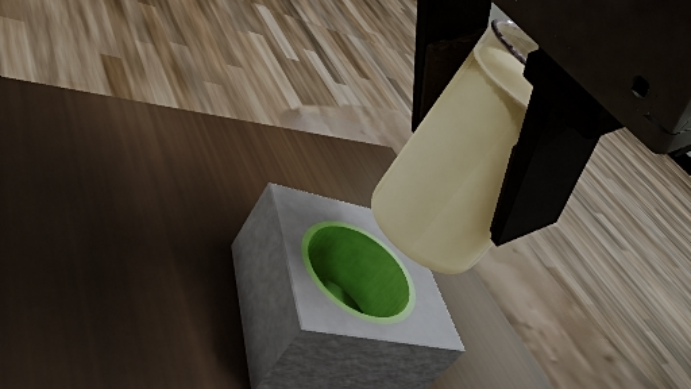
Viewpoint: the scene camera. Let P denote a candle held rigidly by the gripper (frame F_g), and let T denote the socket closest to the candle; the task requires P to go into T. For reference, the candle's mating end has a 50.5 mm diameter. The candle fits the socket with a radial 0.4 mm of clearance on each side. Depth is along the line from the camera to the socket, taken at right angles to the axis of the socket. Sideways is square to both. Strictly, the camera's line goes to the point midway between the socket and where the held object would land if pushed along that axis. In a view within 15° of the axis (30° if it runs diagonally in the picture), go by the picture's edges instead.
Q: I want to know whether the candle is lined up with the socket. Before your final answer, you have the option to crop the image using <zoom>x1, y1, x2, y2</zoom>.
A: <zoom>240, 39, 590, 389</zoom>
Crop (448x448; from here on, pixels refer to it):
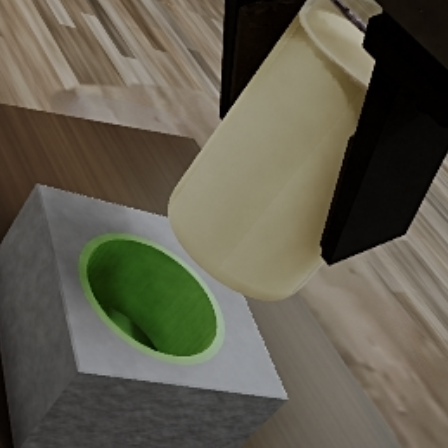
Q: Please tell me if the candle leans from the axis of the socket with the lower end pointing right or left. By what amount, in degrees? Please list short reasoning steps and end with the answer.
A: Lower end at (232, 243)
50 mm back along its center line: (326, 125)
If it were straight, that would be at (328, 125)
The difference has a component of 2.2 px left
At about 3.51 px/mm, that's 2.2 / 3.51 = 0.6 mm
Its top leans asin(0.6 / 50) = 1° that way, so its lower end points right
Answer: right, 1 degree
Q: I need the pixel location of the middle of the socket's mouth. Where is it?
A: (153, 294)
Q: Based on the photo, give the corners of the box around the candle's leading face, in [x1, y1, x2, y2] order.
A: [166, 189, 296, 302]
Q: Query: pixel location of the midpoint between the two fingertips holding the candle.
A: (306, 169)
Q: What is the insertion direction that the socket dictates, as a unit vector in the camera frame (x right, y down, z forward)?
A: [-0.49, 0.70, 0.51]
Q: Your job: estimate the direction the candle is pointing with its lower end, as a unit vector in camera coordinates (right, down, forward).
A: [-0.48, 0.71, 0.52]
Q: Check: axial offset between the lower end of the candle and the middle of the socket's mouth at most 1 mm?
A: no
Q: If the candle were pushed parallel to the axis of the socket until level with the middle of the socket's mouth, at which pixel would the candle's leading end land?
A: (177, 310)
